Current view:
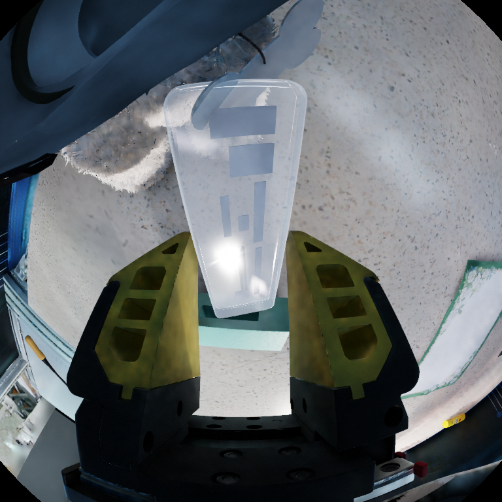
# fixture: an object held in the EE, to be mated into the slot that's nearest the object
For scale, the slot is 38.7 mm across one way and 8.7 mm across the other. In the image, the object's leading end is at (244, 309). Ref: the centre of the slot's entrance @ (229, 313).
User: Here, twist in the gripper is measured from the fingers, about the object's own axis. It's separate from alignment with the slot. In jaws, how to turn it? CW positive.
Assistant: +11°

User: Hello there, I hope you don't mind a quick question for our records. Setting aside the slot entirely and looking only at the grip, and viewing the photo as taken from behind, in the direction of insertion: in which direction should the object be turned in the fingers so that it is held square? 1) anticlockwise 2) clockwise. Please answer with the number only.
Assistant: 2

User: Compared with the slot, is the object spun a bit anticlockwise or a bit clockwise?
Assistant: anticlockwise

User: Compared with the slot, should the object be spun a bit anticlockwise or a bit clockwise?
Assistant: clockwise

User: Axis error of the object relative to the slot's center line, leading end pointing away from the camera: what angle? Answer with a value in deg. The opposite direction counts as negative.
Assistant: 1

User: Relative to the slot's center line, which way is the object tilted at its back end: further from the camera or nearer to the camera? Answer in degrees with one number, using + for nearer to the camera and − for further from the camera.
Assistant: 1

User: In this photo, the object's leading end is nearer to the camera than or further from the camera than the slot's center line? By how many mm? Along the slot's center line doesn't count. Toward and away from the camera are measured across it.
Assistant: Further, 0.1 mm

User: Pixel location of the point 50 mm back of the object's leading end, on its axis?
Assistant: (242, 263)

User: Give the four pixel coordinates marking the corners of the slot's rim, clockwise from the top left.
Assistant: (201, 304), (260, 309), (259, 321), (199, 316)

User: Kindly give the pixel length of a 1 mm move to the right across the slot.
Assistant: 1.6

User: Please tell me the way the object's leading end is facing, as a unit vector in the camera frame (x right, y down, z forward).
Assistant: [0.00, 0.64, 0.77]

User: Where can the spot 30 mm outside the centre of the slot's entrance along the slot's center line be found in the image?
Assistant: (225, 289)

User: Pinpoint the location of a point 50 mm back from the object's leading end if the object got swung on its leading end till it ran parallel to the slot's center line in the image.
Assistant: (243, 262)

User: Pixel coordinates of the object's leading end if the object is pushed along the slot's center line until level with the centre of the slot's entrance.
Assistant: (244, 311)
